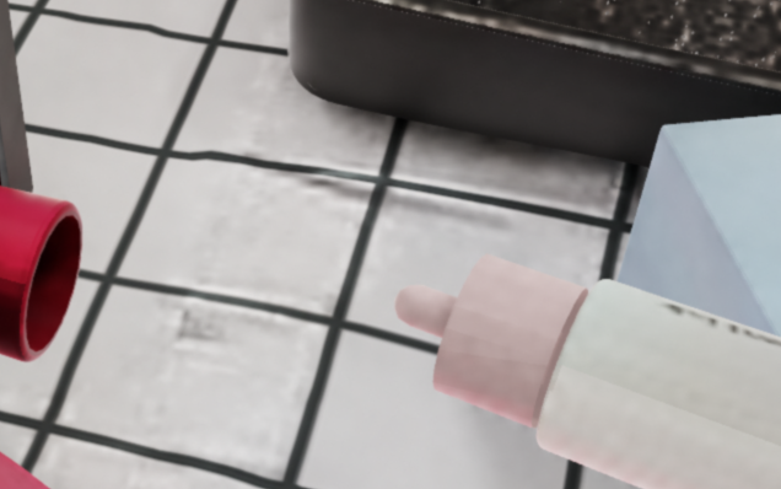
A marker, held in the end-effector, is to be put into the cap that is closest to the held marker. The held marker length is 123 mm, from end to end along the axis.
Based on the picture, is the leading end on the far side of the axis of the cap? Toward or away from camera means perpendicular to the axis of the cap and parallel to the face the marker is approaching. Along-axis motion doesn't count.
no
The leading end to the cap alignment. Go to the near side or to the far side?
far side
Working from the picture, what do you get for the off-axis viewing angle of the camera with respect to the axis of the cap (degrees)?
73°
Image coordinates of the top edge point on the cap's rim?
[72, 215]
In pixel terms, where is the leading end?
[396, 297]
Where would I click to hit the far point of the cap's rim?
[73, 287]
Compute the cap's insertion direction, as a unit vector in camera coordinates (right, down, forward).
[-0.92, -0.24, 0.31]
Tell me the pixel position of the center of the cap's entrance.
[54, 283]
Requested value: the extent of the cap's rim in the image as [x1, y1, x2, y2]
[25, 216, 80, 351]
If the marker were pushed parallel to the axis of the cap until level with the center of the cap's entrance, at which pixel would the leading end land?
[53, 209]
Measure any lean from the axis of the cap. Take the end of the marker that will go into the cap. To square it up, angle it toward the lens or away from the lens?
Toward the lens
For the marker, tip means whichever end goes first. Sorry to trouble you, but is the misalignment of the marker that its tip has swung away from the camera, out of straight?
Yes
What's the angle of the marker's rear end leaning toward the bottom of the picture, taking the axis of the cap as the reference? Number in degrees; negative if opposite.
6
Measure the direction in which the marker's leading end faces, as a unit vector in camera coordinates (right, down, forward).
[-0.83, -0.33, 0.44]
